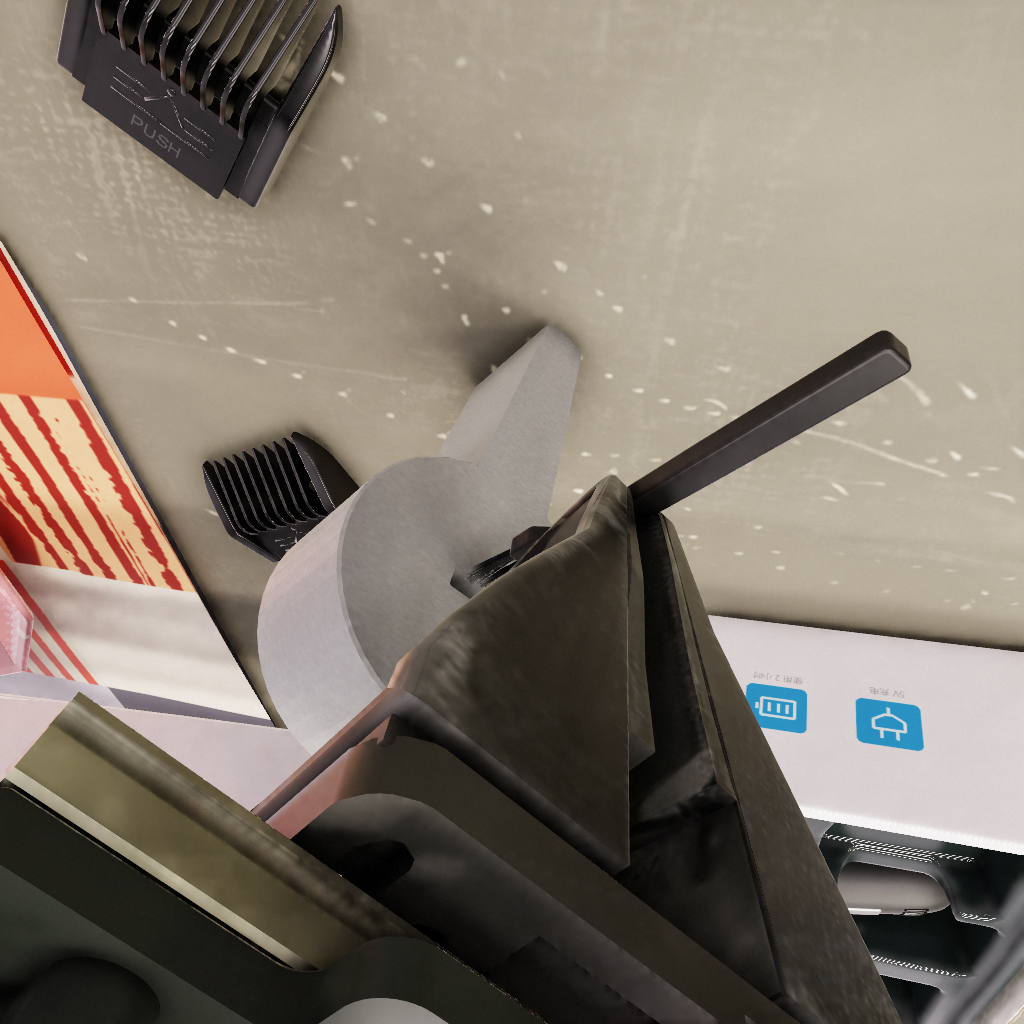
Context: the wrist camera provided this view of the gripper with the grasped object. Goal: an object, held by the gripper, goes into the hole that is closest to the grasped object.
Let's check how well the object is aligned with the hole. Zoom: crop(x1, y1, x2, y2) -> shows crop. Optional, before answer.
crop(440, 540, 550, 650)
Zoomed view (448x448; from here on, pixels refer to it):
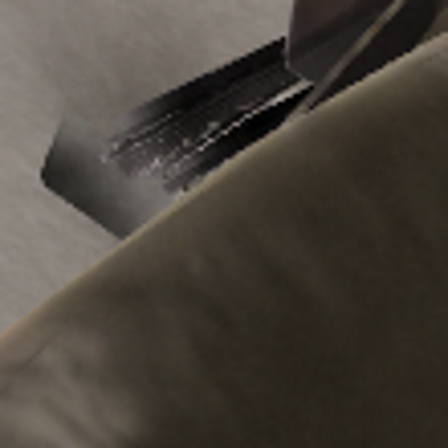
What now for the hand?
Turn the object 10 degrees clockwise, as seen from its rear end. Then guide it straight in.
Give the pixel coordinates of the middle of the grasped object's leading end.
(205, 201)
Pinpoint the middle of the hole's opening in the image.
(162, 222)
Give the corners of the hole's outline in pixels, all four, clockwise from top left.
(65, 106), (281, 260), (258, 337), (36, 182)
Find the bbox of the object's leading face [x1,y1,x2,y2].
[94, 123, 310, 274]
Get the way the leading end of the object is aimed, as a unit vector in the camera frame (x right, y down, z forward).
[-0.61, 0.41, 0.67]
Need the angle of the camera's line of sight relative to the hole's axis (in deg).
43 degrees
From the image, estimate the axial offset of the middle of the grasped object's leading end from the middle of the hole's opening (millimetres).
2.9 mm
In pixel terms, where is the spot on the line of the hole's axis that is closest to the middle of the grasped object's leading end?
(200, 199)
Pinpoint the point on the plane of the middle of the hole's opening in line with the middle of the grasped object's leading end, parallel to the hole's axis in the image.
(167, 224)
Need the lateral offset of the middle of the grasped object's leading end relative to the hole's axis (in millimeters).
0.3 mm
